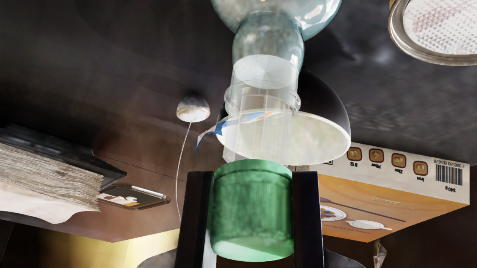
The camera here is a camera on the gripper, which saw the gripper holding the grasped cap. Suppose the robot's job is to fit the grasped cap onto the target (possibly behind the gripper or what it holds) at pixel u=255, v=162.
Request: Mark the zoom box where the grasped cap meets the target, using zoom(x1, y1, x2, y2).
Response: zoom(150, 118, 300, 268)
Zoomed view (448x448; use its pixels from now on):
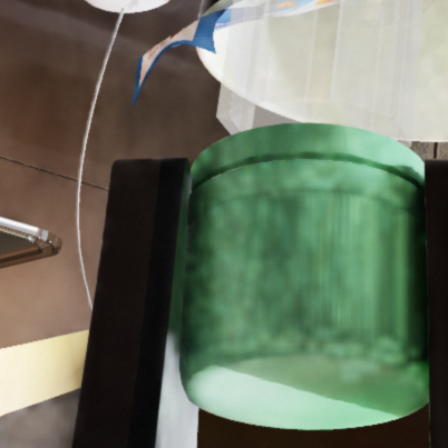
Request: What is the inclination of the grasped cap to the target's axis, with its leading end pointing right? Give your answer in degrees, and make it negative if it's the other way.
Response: -5
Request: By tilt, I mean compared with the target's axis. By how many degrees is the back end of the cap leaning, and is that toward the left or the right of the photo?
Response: 5°, toward the right.
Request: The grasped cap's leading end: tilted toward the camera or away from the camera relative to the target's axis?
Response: away
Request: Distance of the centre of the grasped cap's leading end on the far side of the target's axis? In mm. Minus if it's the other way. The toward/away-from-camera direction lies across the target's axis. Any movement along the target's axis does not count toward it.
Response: 0.5
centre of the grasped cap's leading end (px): (309, 180)
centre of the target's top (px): (313, 132)
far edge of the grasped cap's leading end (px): (304, 231)
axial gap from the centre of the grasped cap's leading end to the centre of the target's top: 5.1 mm
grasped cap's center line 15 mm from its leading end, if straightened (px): (292, 324)
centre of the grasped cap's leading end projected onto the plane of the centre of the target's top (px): (314, 133)
